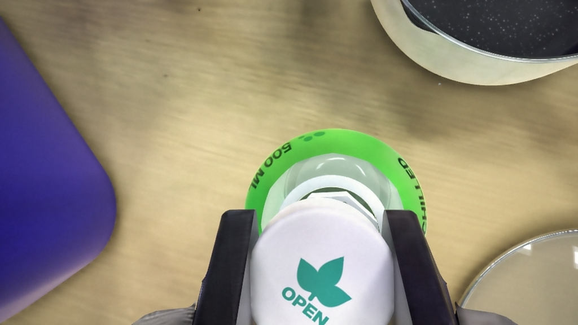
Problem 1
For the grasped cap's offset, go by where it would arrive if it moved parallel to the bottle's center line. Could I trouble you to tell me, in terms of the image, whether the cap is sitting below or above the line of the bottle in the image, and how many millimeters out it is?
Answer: Below, 3.3 mm
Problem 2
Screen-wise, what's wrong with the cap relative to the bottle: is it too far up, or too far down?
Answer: It's too far down on the screen.
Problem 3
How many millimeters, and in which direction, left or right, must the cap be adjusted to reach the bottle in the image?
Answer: 2.4 mm, right
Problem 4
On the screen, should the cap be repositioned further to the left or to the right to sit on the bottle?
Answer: It should be repositioned further to the right.
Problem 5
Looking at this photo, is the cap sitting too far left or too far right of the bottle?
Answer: It's sitting too far left.
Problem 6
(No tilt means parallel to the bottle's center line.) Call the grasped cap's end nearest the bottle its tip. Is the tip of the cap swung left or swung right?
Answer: It's swung left.
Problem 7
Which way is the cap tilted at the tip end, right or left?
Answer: Left
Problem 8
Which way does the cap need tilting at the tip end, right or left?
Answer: Right
